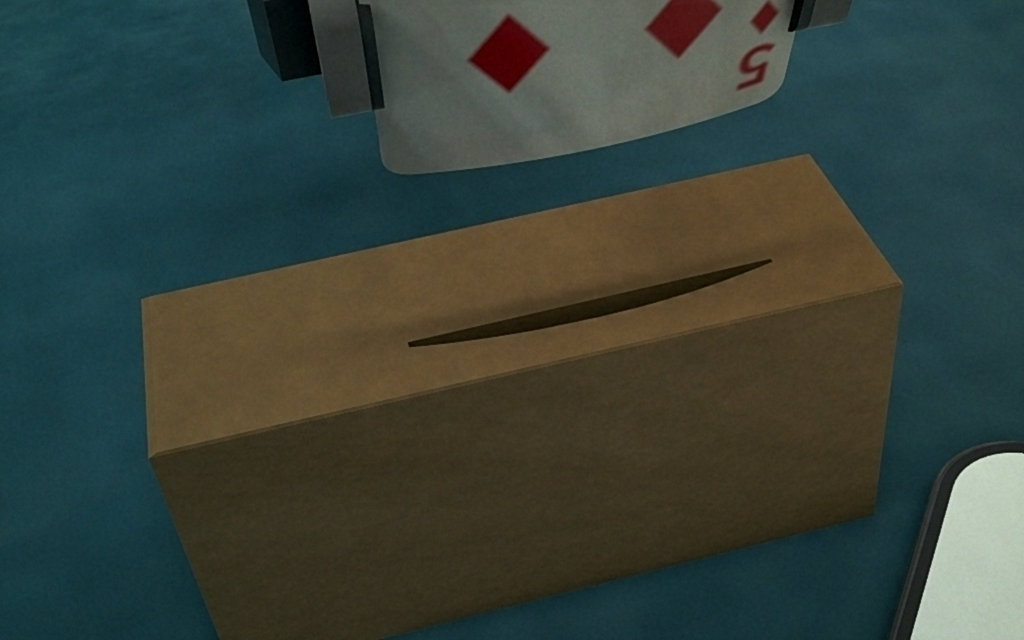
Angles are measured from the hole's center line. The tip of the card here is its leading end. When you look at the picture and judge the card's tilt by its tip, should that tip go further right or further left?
The tip should go further right.

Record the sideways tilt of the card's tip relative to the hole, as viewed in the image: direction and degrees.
Left, 4.6°

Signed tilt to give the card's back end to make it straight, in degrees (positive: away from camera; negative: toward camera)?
+17.6°
